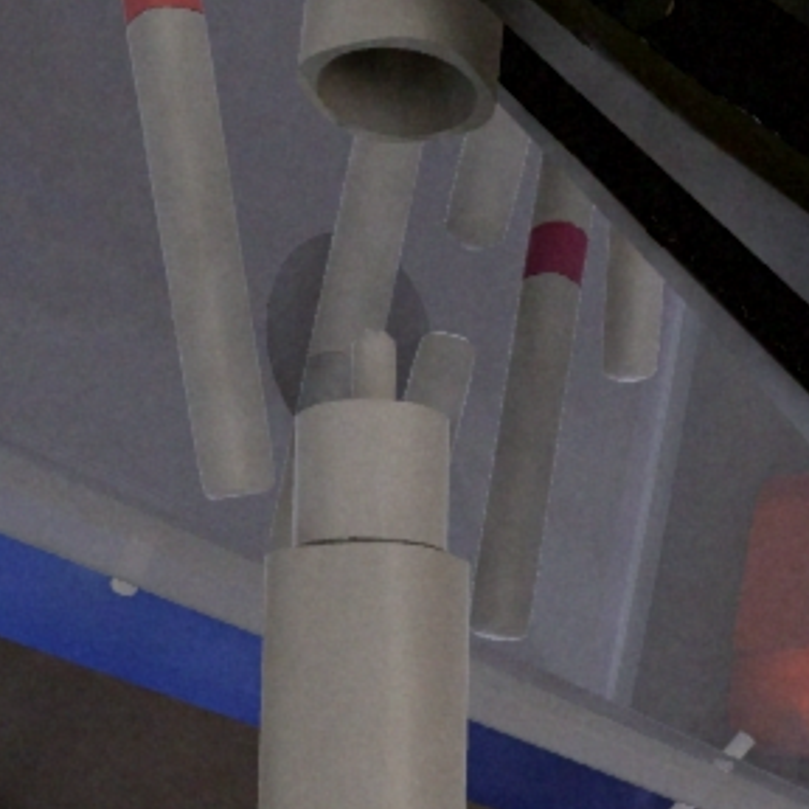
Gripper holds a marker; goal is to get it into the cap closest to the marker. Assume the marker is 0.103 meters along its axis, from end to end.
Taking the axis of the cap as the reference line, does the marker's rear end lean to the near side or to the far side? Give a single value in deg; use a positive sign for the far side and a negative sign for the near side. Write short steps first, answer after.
If it were straight, the marker would be seen about 70° from end-on
It's seen about 70° from end-on
Its rear end leans 70 - 70 = 0°
=> 0
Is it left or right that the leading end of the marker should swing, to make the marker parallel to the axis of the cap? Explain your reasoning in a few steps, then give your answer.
Leading end at (374, 330)
20 mm back along its center line: (367, 625)
If it were straight, that would be at (343, 624)
The difference has a component of 23.7 px right
At about 15.08 px/mm, that's 23.7 / 15.08 = 1.6 mm
Its rear end leans asin(1.6 / 20) = 5° that way, so its leading end points left
=> right
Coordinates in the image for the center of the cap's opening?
(396, 93)
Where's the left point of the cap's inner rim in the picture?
(315, 84)
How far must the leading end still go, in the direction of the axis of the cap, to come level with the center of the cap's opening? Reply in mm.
16.5 mm
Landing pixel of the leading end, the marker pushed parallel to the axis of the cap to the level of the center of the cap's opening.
(399, 93)
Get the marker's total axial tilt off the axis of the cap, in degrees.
5°
